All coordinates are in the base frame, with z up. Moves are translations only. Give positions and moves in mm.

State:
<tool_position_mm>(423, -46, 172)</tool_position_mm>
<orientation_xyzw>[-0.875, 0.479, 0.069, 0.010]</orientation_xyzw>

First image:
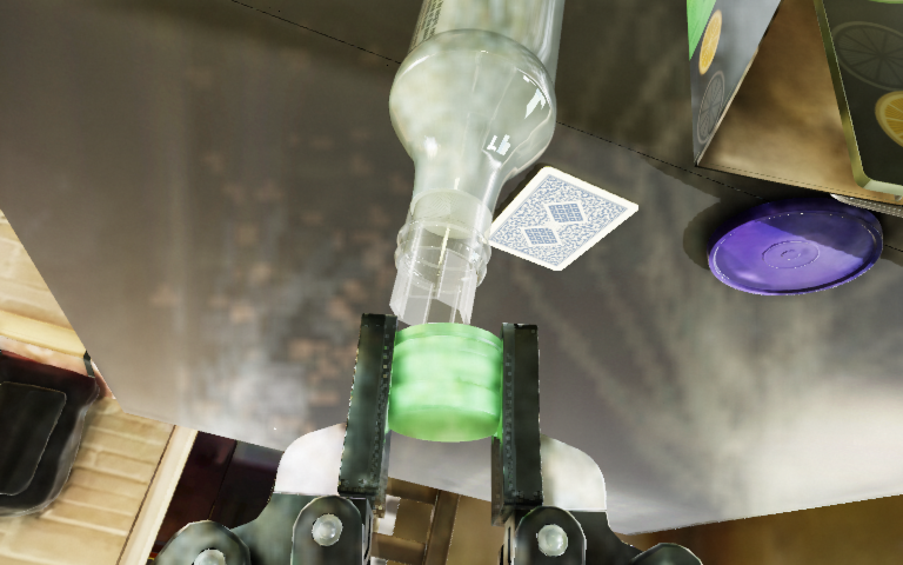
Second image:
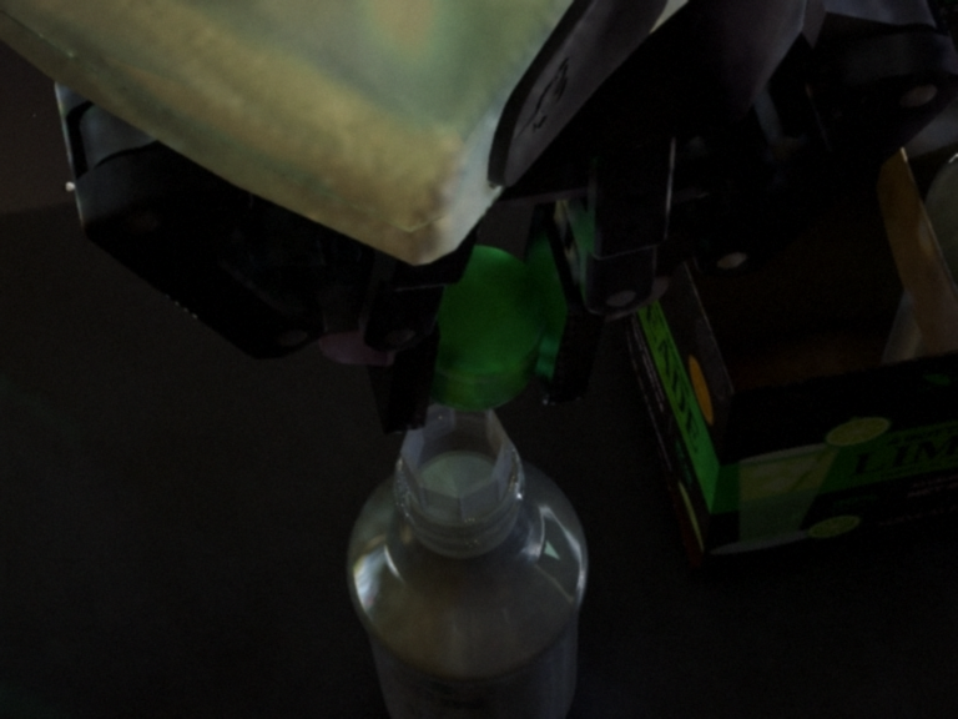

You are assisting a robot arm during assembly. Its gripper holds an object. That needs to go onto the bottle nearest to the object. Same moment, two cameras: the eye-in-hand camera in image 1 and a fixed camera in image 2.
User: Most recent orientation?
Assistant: [-0.875, 0.479, 0.069, 0.010]
